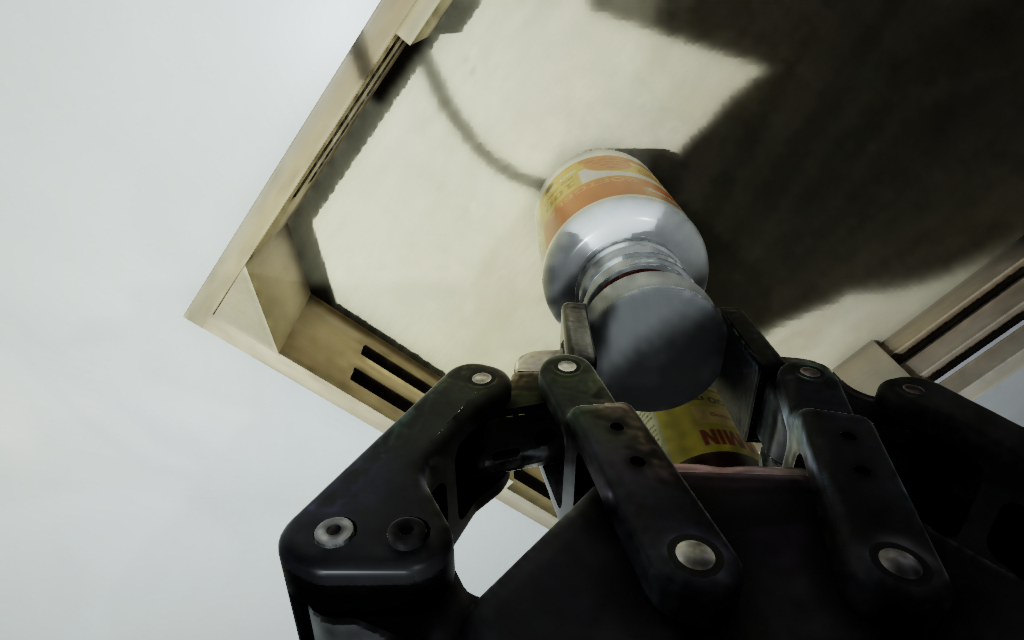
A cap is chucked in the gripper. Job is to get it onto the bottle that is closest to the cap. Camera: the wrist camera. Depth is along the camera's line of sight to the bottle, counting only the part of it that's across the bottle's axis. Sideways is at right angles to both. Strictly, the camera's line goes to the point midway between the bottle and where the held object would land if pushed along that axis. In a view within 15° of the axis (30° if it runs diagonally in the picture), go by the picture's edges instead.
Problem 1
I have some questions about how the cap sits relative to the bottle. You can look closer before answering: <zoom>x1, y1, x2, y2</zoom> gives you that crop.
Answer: <zoom>520, 210, 740, 430</zoom>
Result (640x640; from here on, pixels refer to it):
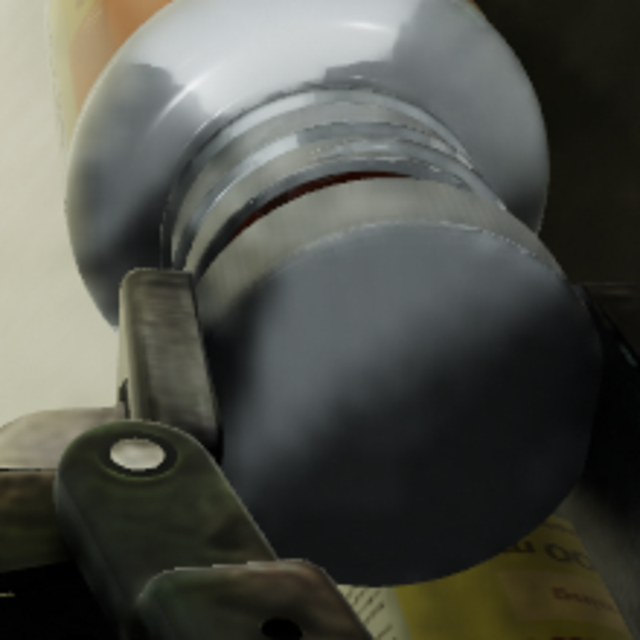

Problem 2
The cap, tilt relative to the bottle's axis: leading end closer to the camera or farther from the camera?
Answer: farther

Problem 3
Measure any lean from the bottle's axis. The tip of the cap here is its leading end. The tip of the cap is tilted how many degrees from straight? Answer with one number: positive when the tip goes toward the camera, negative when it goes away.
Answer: -3°

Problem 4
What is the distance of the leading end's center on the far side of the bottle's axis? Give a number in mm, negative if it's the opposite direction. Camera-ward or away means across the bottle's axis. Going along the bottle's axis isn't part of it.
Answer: 1.7

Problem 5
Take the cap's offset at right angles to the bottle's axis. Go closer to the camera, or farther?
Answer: Closer.

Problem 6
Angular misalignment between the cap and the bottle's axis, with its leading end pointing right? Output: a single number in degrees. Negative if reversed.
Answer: 0

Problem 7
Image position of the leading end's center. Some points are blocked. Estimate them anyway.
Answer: (372, 363)

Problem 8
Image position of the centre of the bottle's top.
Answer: (351, 309)

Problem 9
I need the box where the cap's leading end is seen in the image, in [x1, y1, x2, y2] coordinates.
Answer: [172, 176, 574, 530]

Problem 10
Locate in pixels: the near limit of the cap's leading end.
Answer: (302, 194)

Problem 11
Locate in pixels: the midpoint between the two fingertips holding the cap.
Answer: (367, 365)

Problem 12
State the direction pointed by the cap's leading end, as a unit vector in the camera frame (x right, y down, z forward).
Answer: [0.02, -0.44, 0.90]

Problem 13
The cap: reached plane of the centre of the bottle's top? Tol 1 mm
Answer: no

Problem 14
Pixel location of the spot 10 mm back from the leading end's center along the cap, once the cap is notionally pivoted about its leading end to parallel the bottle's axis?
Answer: (394, 416)

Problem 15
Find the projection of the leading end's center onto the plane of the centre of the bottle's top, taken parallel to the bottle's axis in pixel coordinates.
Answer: (355, 322)
